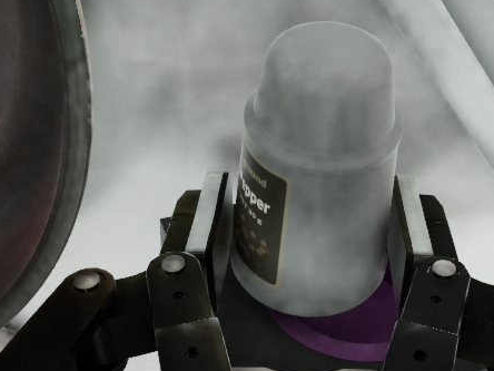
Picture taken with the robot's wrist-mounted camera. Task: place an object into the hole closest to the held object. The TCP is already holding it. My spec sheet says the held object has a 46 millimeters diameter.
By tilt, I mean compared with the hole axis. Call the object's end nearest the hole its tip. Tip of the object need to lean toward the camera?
Yes
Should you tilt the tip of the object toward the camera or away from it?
toward
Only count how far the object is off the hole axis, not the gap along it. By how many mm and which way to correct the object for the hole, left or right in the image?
15 mm right
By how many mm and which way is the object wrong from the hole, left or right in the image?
15 mm left
